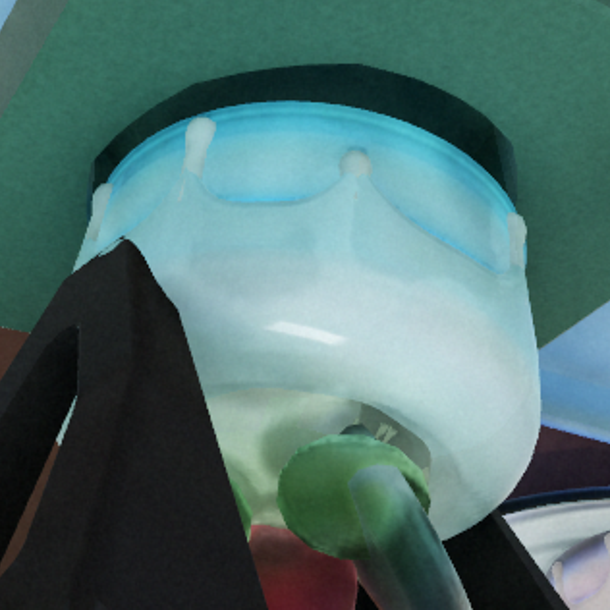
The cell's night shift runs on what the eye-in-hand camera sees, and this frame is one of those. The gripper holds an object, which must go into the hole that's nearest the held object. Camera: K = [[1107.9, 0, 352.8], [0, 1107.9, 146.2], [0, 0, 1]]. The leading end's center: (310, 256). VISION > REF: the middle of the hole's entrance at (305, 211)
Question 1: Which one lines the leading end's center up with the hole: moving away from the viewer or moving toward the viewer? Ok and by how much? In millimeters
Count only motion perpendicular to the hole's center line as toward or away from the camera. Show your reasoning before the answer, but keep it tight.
Leading end at (310, 256), hole at (305, 211)
Gap along the axis ≈ 8.8 mm
Pushed straight in, it lands at (306, 210)
Its miss has a component of 1.3 px toward the viewer
Scale that way ≈ 3.64 px/mm
Offset = 1.3 / 3.64 = 0.4 mm
=> Away, 0.4 mm
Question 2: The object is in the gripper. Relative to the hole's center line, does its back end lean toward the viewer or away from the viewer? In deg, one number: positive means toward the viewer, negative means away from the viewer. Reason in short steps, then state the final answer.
If it were straight, the object would be seen about 57° from end-on
It's seen about 52° from end-on
Its back end leans 57 - 52 = 5° toward the viewer, so its leading end points away from the viewer
=> +5
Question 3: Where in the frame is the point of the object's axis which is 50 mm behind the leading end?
(273, 573)
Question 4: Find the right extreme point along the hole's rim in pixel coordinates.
(520, 196)
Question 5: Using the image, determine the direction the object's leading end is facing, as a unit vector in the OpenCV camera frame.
[0.06, -0.71, 0.70]
